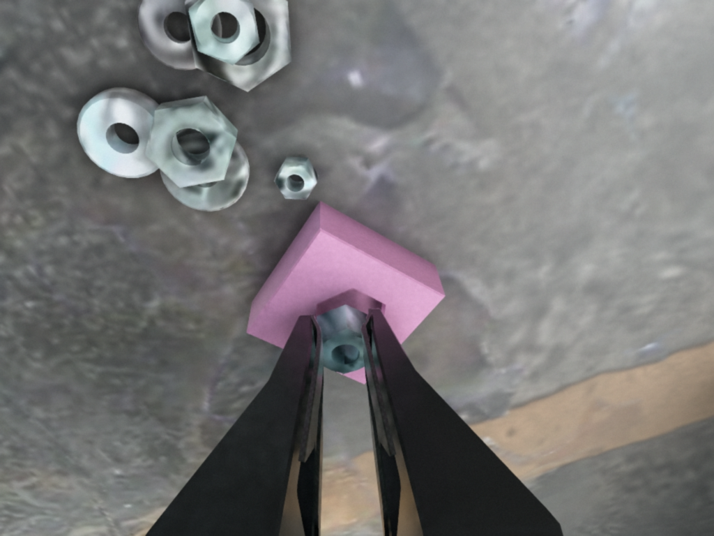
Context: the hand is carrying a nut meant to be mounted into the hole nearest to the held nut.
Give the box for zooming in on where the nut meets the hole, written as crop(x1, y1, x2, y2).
crop(240, 210, 390, 360)
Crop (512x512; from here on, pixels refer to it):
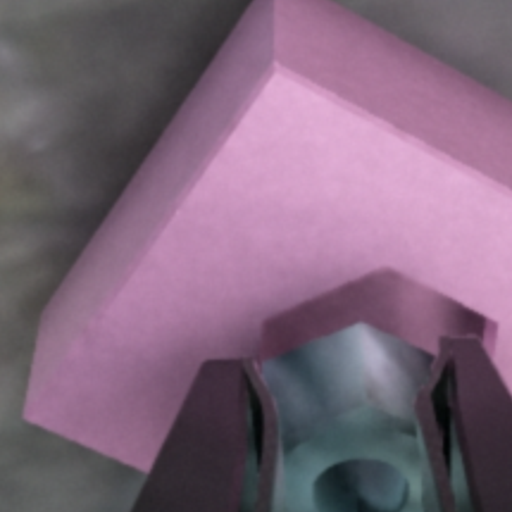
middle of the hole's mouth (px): (375, 376)
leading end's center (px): (355, 395)
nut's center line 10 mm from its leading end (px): (360, 483)
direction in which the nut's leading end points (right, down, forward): [-0.06, -0.62, 0.78]
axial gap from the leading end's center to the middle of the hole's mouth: 2.6 mm
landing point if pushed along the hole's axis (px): (354, 376)
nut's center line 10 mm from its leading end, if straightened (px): (359, 475)
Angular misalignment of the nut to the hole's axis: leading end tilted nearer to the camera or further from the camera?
nearer
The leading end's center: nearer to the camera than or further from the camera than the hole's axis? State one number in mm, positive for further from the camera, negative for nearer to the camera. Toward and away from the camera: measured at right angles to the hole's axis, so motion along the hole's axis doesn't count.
-0.1
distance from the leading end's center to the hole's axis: 1.9 mm
